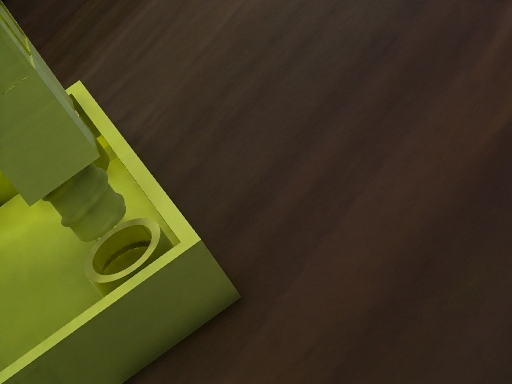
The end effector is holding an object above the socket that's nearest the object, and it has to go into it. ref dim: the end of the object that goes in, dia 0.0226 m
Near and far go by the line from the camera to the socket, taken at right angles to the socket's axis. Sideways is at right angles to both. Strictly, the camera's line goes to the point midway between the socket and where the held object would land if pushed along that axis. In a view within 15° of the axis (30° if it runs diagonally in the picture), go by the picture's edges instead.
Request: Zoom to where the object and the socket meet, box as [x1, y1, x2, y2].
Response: [0, 0, 270, 270]
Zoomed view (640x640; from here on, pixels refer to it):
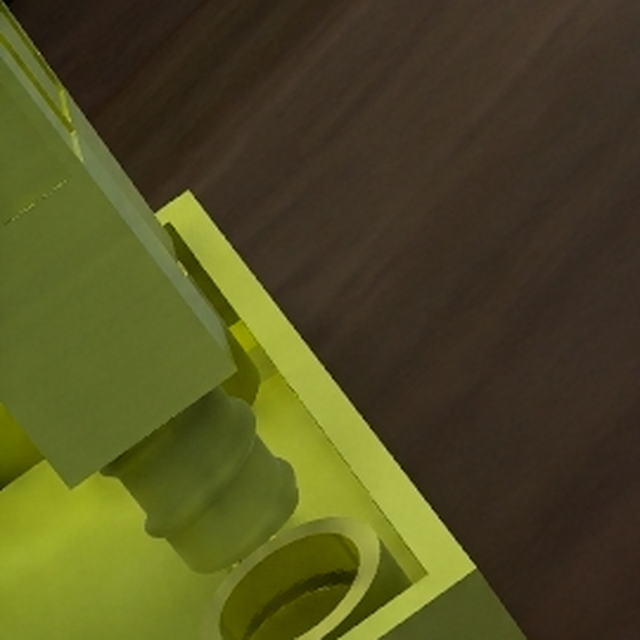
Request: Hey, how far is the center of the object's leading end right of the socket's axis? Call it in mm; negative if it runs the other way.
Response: 0.4
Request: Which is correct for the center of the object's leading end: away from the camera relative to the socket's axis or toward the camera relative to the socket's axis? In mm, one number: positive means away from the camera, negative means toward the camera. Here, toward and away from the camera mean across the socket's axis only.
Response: 0.7
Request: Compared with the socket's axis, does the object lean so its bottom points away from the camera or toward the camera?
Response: Toward
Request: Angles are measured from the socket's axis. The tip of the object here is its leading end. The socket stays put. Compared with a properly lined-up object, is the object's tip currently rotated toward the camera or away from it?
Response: The tip is rotated 13° toward the camera.
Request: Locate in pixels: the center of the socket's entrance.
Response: (289, 592)
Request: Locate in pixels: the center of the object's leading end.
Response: (247, 531)
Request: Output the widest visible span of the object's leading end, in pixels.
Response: 136 px
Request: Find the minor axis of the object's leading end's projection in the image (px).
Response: 41 px
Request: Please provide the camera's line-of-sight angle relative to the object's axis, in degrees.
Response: 72°
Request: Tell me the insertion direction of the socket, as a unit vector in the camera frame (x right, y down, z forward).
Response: [0.46, 0.70, 0.54]
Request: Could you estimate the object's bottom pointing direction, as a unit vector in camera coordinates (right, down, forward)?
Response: [0.55, 0.76, 0.34]
